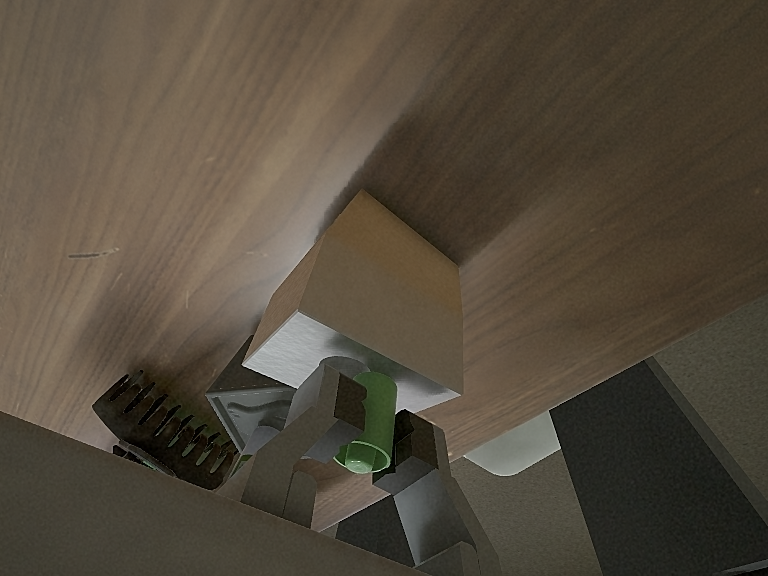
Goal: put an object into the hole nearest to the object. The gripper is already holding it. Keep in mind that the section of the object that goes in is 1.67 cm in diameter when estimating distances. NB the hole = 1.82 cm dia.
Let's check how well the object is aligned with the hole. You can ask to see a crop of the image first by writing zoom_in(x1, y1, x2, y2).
zoom_in(270, 290, 480, 500)
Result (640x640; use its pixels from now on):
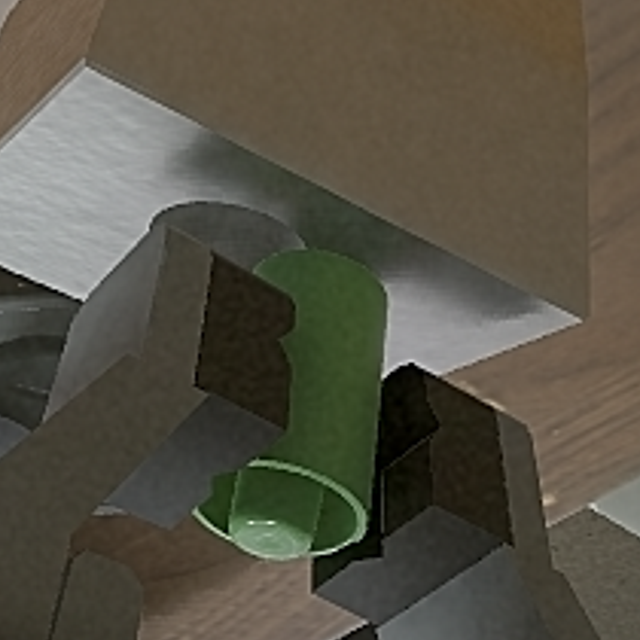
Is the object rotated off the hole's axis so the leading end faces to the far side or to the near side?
Far side
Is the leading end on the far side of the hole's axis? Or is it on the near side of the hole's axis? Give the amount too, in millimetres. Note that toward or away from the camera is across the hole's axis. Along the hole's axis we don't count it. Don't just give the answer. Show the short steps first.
Leading end at [318, 294], hole at [228, 244]
Gap along the axis ≈ 5.3 mm
Pushed straight in, it lands at [325, 250]
Its miss has a component of 12.3 px to the near side
Scale that way ≈ 4.24 px/mm
Offset = 12.3 / 4.24 = 2.9 mm
Answer: Near side, 2.9 mm
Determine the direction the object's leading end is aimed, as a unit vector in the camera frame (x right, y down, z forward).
[0.14, -0.61, 0.78]
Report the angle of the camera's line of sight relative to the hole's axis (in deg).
63°
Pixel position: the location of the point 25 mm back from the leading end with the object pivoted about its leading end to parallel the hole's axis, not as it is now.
[277, 539]
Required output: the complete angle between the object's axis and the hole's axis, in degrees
10°
